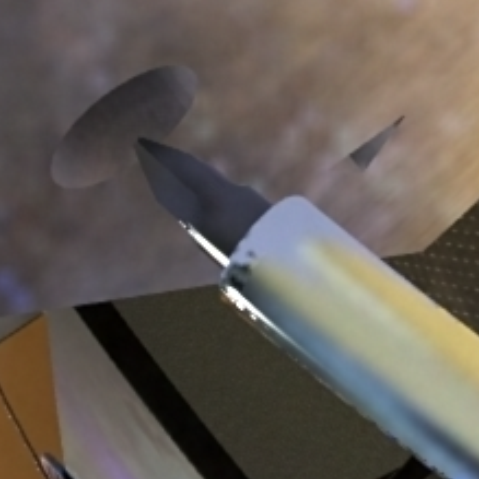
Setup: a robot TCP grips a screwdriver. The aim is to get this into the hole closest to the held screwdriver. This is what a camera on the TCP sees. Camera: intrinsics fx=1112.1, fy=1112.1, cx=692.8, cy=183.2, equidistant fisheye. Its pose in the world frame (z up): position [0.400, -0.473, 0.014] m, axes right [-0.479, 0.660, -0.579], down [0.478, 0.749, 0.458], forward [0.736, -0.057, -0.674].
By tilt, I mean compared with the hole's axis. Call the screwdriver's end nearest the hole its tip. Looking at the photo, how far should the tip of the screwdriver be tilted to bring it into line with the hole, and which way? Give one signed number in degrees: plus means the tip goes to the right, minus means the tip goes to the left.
12°
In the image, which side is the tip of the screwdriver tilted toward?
Left
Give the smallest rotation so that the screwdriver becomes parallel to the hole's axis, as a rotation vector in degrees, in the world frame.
[11, 0, -6]
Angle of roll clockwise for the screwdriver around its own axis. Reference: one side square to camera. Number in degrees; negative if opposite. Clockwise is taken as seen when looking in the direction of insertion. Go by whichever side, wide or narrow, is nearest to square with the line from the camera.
-8
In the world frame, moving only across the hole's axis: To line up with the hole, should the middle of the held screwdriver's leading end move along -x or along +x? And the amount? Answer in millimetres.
0.3 mm +x
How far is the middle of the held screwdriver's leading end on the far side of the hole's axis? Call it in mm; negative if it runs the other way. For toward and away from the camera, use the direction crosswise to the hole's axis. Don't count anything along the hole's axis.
-0.3
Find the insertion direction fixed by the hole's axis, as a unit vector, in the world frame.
[0.00, -1.00, 0.00]
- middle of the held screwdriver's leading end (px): [138, 141]
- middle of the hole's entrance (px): [125, 128]
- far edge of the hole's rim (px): [145, 156]
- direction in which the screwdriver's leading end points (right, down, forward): [-0.80, -0.60, 0.00]
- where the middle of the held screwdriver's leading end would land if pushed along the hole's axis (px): [126, 125]
